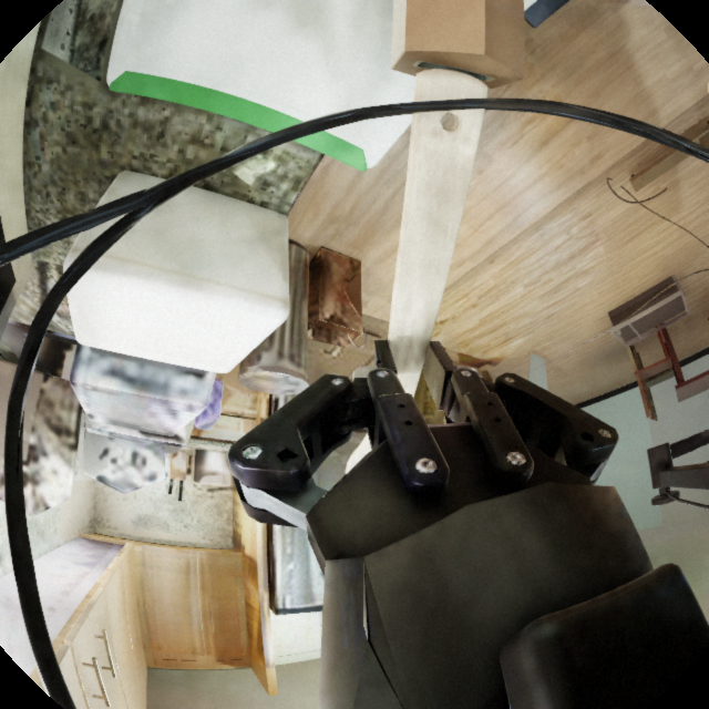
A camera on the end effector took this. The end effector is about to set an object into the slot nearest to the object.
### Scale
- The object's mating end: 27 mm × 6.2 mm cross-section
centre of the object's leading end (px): (454, 71)
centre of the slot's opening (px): (455, 71)
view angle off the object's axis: 79°
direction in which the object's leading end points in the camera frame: [0.05, -0.74, -0.67]
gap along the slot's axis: 2.0 mm
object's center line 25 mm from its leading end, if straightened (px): (450, 131)
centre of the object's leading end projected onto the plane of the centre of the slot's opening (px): (454, 66)
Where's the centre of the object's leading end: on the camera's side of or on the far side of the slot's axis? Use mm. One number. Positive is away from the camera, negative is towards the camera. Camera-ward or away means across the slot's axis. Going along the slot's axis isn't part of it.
-5.7
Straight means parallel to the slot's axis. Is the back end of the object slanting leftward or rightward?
It slants leftward.
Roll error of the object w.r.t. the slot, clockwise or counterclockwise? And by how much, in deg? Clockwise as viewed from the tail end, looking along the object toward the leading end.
0°
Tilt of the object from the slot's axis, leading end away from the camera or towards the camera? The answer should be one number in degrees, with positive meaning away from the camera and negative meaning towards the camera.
-7
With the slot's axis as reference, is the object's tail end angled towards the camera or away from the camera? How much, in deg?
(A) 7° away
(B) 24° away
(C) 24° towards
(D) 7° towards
A
